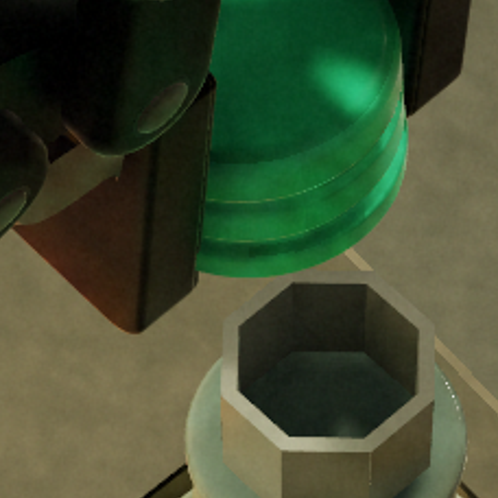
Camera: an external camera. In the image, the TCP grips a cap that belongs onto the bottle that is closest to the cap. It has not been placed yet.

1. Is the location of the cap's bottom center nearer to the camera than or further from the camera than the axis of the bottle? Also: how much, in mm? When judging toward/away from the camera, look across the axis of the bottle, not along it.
2.8 mm further
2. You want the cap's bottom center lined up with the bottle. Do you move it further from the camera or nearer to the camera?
Nearer
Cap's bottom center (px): [255, 159]
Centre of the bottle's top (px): [329, 359]
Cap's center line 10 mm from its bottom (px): [248, 84]
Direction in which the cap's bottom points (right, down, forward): [0.10, 0.56, 0.82]
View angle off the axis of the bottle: 31.2°
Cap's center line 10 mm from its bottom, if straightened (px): [255, 91]
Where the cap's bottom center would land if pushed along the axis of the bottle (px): [257, 332]
